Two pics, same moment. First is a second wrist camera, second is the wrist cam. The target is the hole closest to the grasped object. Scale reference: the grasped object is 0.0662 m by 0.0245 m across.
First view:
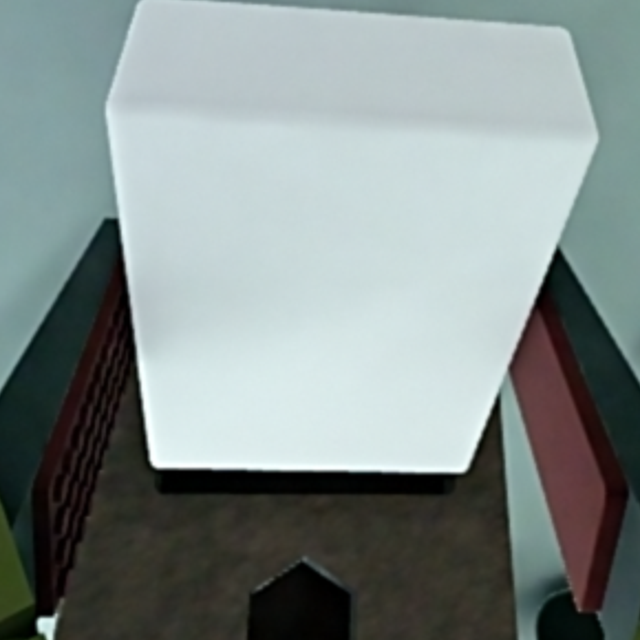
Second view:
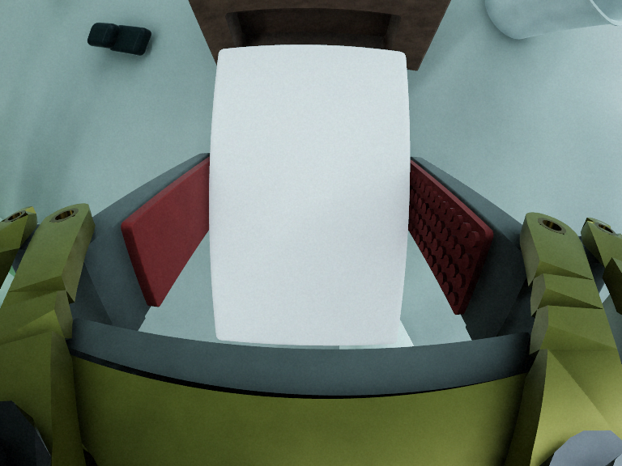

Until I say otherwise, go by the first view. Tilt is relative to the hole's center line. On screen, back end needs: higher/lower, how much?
Lower, 15°
